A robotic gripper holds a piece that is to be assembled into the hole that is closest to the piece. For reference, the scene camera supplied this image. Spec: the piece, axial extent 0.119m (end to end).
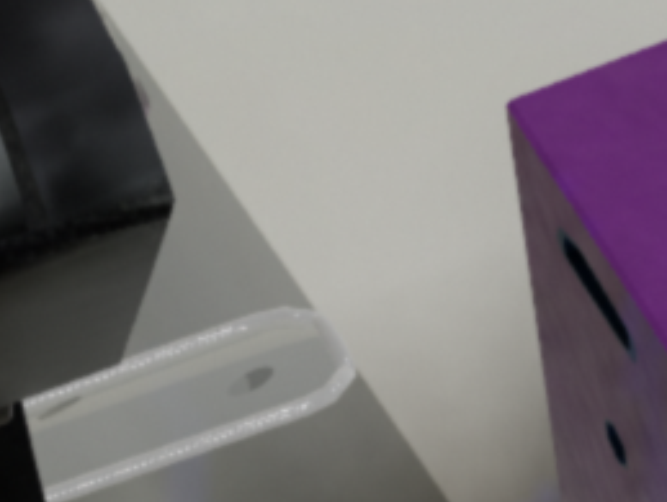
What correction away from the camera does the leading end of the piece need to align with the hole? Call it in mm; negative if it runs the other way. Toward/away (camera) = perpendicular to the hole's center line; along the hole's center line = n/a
-0.9
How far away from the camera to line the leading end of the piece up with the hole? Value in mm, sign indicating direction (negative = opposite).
-0.9
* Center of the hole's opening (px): (595, 289)
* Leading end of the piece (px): (341, 338)
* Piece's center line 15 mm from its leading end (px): (157, 406)
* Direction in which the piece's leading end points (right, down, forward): [0.91, -0.33, 0.25]
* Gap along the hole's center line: 19.6 mm
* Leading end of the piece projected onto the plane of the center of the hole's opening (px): (576, 247)
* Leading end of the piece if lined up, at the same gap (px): (360, 381)
